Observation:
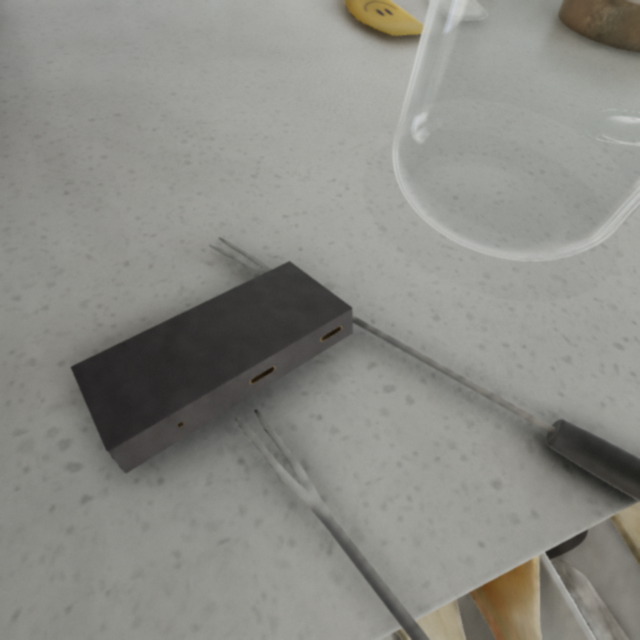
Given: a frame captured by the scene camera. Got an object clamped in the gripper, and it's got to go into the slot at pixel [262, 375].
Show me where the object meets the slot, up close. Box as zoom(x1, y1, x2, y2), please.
zoom(150, 340, 320, 510)
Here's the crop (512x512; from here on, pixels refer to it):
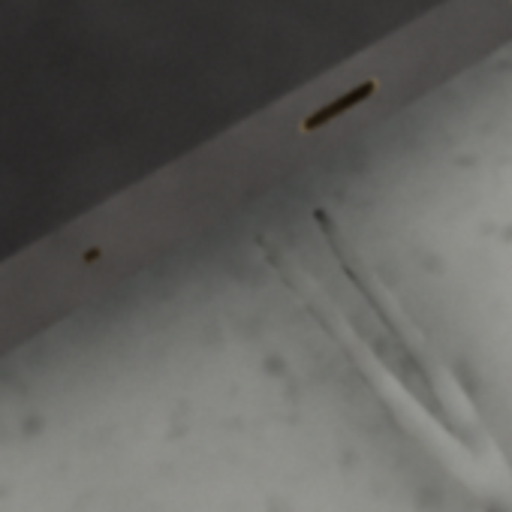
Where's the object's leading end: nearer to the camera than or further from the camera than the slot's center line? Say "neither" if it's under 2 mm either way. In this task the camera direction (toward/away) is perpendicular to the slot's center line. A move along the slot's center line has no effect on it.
neither
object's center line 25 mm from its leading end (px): [454, 437]
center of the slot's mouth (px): [339, 105]
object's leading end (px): [289, 224]
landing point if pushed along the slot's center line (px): [254, 178]
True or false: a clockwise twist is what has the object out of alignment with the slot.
True
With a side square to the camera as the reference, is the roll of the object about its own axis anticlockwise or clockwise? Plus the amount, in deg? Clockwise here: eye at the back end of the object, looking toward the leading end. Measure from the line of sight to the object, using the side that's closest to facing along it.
clockwise, 28 deg
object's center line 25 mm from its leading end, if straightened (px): [453, 434]
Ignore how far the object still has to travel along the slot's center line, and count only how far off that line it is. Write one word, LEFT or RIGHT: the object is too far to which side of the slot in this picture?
LEFT
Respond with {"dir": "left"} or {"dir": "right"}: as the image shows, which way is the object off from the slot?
{"dir": "left"}
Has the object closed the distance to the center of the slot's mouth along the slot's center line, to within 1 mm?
no
